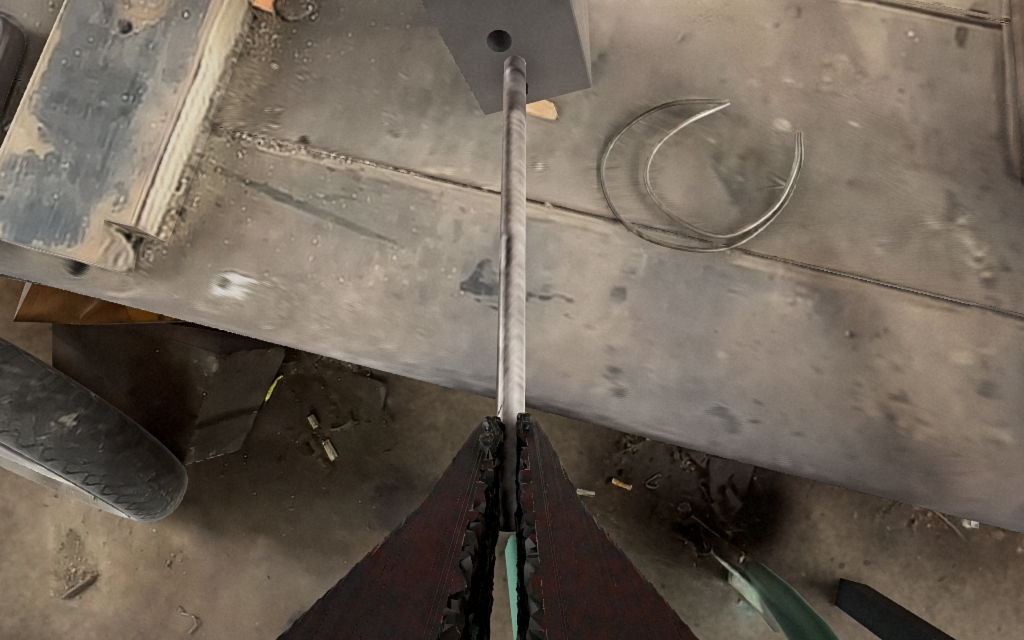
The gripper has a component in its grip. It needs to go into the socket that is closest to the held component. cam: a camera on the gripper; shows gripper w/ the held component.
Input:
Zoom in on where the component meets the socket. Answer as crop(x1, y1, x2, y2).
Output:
crop(400, 0, 610, 210)
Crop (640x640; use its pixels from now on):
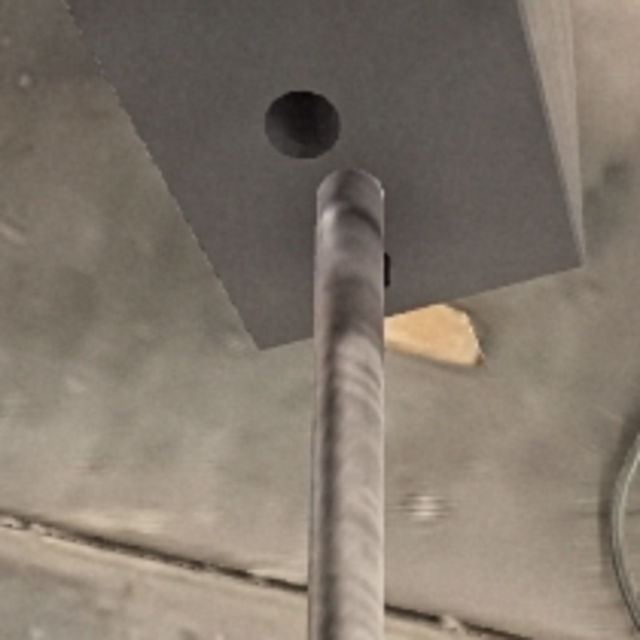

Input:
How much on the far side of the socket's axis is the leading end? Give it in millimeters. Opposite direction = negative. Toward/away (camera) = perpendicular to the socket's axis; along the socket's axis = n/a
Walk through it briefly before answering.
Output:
Leading end at (350, 198), socket at (302, 125)
Gap along the axis ≈ 15.2 mm
Pushed straight in, it lands at (351, 85)
Its miss has a component of 41.8 px nearer to the camera
Scale that way ≈ 8.62 px/mm
Offset = 41.8 / 8.62 = 4.8 mm
So: -4.8

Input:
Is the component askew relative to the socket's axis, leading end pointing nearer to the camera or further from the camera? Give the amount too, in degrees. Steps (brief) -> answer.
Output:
If it were straight, the component would be seen about 42° from end-on
It's seen about 41° from end-on
Its back end leans 42 - 41 = 1° nearer to the camera, so its leading end points further from the camera
So: further, 1°

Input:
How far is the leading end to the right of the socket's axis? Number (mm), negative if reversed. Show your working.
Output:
Leading end at (350, 198), socket at (302, 125)
Gap along the axis ≈ 15.2 mm
Pushed straight in, it lands at (351, 85)
Its miss has a component of 48.7 px to the right
Scale that way ≈ 9.45 px/mm
Offset = 48.7 / 9.45 = 5.2 mm
So: 5.2
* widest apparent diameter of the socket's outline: 77 px
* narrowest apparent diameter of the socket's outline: 68 px
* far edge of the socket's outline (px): (302, 159)
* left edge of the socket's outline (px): (263, 124)
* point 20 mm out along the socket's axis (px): (298, 272)
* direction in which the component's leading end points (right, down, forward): [0.01, -0.94, 0.34]
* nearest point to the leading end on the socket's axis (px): (299, 235)
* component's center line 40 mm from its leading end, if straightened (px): (346, 534)
